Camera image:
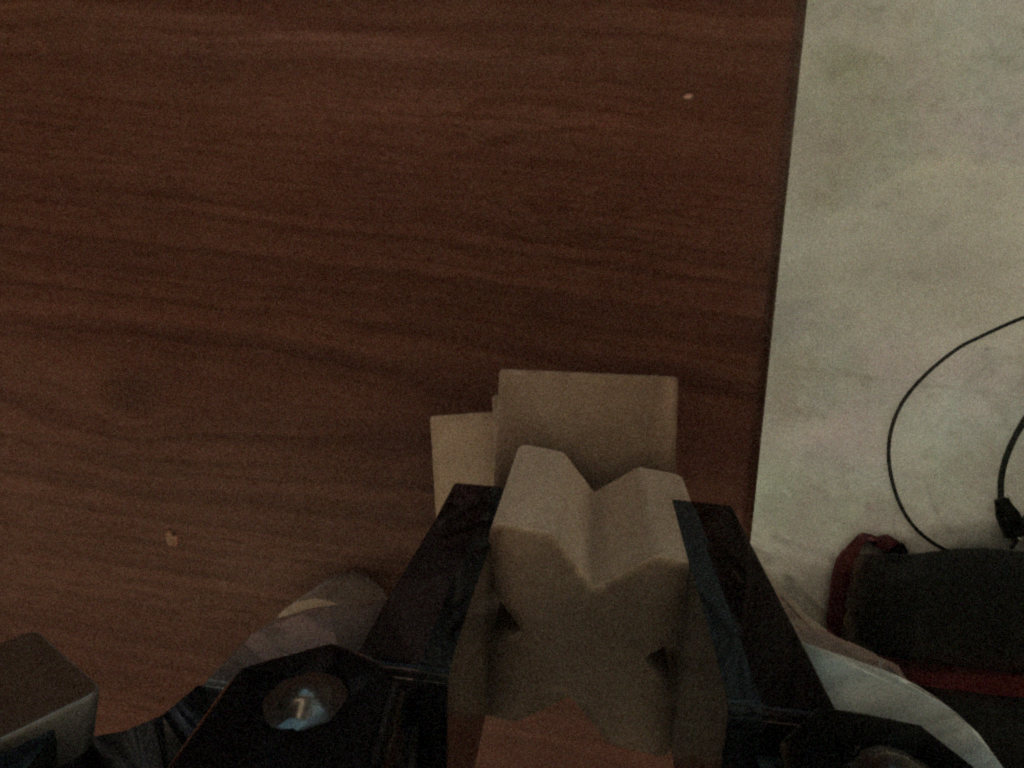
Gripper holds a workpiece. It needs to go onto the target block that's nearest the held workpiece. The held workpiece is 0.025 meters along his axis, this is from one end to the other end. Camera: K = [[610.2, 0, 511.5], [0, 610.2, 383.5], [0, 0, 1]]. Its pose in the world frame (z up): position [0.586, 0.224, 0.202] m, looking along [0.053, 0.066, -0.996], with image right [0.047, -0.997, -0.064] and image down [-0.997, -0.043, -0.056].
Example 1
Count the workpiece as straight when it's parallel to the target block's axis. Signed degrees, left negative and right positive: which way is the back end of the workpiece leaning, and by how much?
-4°
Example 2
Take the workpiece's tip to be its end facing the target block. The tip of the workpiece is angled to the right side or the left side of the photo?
It is angled to the right side.
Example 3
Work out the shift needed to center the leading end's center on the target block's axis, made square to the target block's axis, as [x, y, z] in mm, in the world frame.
[10.0, 0.0, 0.0]
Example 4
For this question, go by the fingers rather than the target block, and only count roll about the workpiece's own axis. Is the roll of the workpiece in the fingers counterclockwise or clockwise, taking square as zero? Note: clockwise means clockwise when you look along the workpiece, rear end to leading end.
Clockwise
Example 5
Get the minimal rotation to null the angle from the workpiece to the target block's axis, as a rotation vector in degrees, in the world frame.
[3, 17, 0]
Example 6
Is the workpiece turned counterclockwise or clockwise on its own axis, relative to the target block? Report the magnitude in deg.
Clockwise, 8°
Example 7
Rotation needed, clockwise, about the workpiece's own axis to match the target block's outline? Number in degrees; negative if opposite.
-8
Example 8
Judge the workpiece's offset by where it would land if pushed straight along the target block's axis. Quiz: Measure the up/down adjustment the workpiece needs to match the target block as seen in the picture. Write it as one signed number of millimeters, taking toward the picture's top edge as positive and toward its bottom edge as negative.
+10.0 mm
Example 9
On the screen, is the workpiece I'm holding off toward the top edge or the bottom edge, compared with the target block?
bottom
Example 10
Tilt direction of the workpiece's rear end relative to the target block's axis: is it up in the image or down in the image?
Down
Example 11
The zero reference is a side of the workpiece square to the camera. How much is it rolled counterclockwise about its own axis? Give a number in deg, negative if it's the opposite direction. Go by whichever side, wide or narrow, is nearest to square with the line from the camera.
-9
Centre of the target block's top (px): (584, 461)
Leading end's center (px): (585, 533)
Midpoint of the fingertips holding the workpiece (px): (584, 561)
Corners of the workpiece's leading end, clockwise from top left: (519, 442), (684, 474), (648, 621), (494, 587)
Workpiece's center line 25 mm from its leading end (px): (581, 644)
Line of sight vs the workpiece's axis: 27°
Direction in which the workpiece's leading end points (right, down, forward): [0.13, -0.24, 0.96]
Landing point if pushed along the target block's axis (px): (582, 524)
